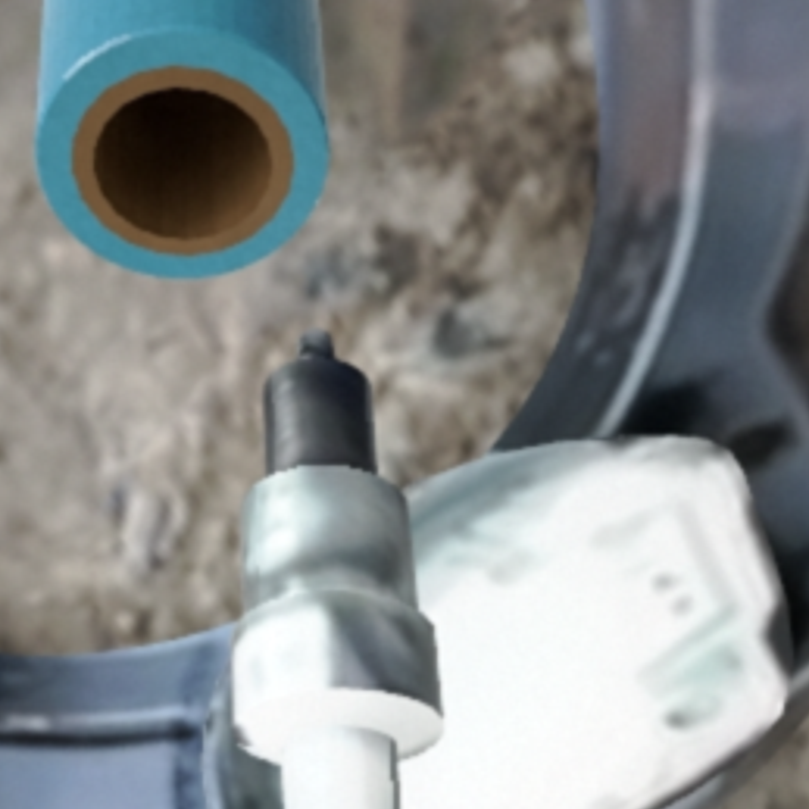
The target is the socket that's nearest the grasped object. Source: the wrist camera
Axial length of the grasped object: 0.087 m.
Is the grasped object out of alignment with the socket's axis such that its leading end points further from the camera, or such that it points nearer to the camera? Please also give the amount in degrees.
Nearer, 3 degrees
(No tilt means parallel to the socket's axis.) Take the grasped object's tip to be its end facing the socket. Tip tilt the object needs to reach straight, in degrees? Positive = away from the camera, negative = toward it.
+3°
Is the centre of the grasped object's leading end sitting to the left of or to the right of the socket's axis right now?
Right
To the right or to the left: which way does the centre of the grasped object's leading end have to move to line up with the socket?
Left
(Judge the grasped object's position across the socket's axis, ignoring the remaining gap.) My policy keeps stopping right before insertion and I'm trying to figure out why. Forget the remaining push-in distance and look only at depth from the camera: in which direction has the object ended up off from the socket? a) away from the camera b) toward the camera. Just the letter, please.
b
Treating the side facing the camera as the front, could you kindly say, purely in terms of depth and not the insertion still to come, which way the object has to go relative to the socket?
Toward the back
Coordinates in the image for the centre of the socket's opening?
x=182, y=168
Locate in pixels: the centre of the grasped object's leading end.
x=314, y=339
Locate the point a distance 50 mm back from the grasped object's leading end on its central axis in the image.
x=339, y=735
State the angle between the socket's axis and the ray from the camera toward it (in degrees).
40 degrees
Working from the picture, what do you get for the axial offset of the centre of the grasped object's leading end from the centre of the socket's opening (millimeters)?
30 mm
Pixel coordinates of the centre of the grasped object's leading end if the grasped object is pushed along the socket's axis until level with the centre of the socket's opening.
x=303, y=155
